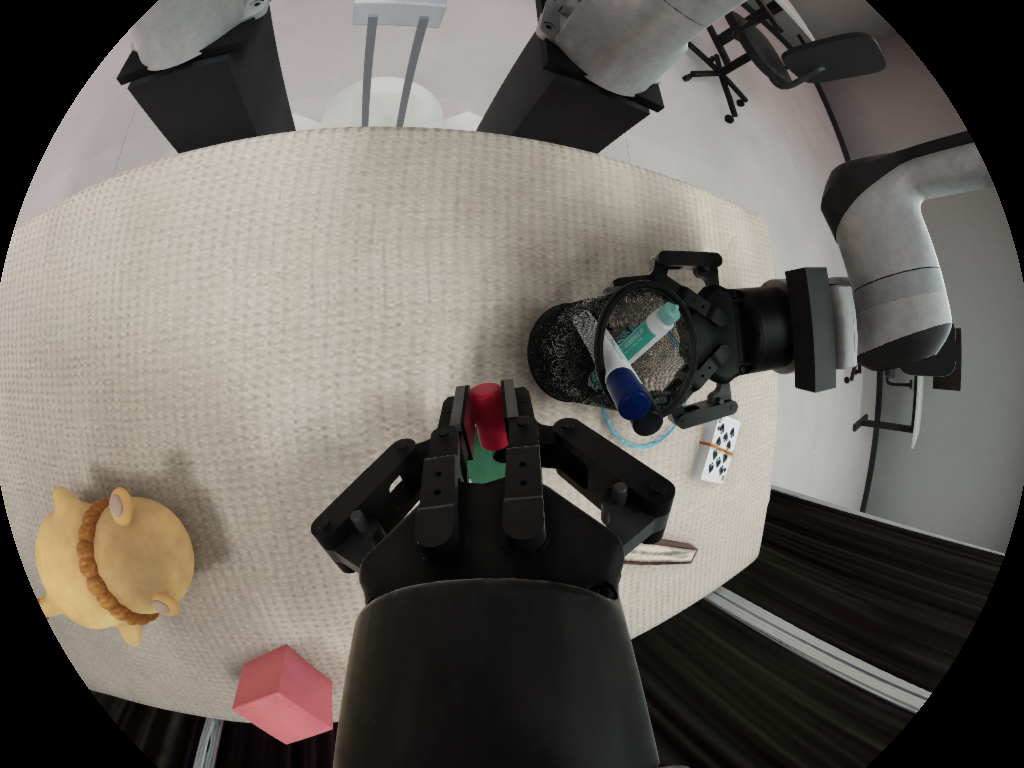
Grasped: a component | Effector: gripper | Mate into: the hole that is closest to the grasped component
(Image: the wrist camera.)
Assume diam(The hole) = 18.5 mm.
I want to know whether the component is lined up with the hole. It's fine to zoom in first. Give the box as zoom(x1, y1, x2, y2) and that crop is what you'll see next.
zoom(430, 350, 570, 490)
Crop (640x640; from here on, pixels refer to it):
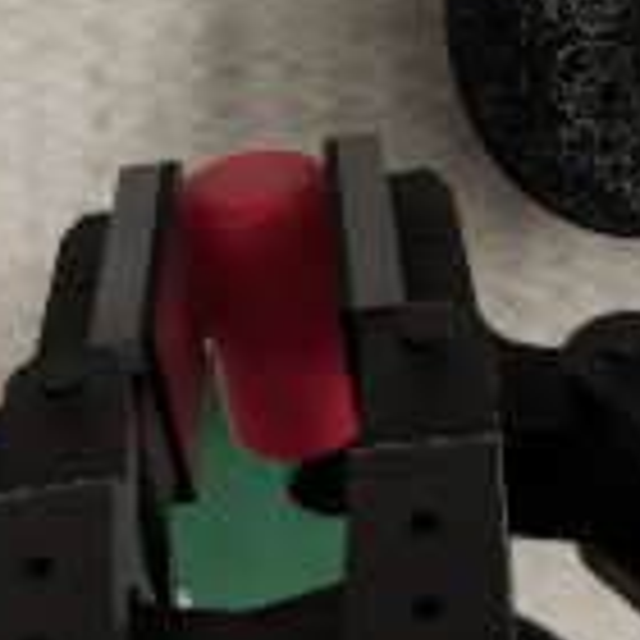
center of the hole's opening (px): (340, 450)
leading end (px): (301, 424)
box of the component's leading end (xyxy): [232, 385, 370, 466]
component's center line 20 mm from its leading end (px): (273, 286)
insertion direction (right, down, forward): [0.06, 0.49, 0.87]
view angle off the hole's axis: 20 degrees
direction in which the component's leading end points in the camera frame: [0.14, 0.89, 0.43]
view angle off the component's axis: 56 degrees
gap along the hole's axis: 13.4 mm
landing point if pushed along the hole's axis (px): (311, 459)
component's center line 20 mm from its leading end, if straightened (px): (283, 364)
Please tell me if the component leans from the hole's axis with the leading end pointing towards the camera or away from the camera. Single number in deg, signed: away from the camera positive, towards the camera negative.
-35
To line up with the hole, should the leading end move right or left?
right
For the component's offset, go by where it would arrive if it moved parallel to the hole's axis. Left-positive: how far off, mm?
4.0 mm
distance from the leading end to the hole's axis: 4.0 mm
